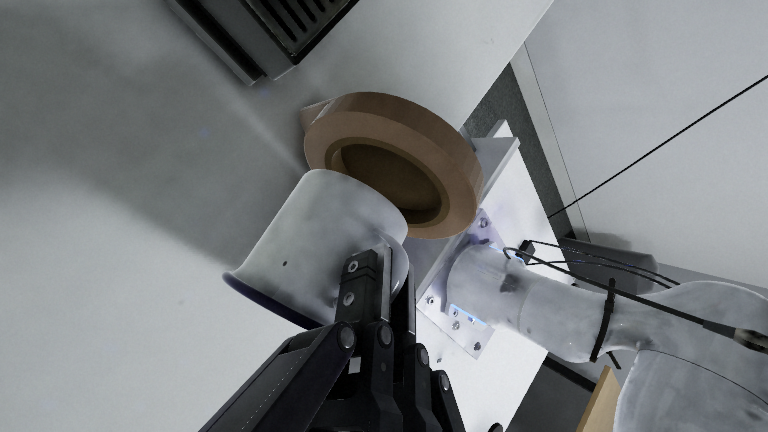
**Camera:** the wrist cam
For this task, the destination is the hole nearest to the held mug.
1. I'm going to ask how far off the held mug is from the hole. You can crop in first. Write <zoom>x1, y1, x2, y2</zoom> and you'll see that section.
<zoom>240, 30, 540, 330</zoom>
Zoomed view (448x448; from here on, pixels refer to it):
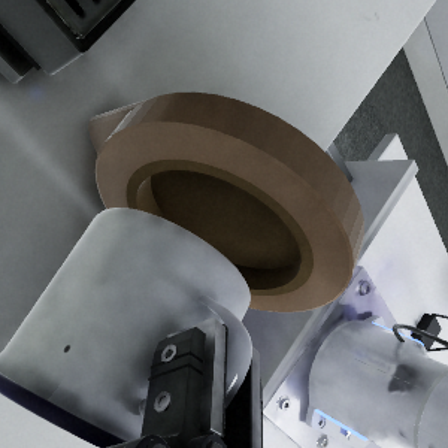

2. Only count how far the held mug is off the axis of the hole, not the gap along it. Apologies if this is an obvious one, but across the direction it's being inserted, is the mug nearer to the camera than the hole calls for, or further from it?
further

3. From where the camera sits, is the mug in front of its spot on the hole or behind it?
behind

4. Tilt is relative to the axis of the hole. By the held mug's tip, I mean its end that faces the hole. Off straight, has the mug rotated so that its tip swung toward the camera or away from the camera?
Toward the camera

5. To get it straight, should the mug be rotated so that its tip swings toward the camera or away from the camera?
Away from the camera

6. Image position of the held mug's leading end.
(176, 257)

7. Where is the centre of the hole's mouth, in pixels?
(215, 237)

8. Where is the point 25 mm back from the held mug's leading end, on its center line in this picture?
(149, 303)

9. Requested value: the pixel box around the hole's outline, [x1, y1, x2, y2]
[136, 170, 301, 289]

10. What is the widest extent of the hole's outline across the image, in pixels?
180

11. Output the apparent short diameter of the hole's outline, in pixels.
94

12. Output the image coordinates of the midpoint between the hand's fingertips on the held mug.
(212, 343)

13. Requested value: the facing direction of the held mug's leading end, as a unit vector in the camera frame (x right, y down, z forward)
[0.44, -0.83, 0.33]

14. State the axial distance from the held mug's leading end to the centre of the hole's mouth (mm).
15.0

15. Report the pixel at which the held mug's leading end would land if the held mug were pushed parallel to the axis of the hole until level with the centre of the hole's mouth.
(190, 233)

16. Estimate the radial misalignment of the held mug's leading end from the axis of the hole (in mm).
14.2
